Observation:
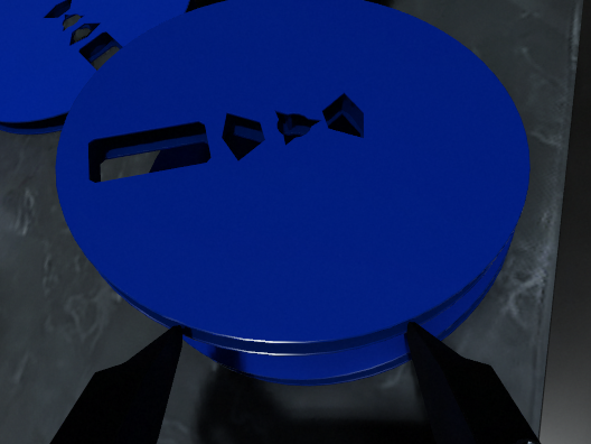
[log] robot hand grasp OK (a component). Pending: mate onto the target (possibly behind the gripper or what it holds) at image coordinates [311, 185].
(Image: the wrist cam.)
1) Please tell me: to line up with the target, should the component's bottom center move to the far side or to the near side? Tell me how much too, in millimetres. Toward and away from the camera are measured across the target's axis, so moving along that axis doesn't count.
0 mm
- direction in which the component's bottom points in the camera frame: [0.00, 0.50, 0.87]
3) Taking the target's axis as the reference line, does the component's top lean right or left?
right
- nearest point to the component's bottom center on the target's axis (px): (296, 145)
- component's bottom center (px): (294, 146)
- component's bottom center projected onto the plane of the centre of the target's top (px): (309, 186)
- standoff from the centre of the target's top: 28 mm
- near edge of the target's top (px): (379, 367)
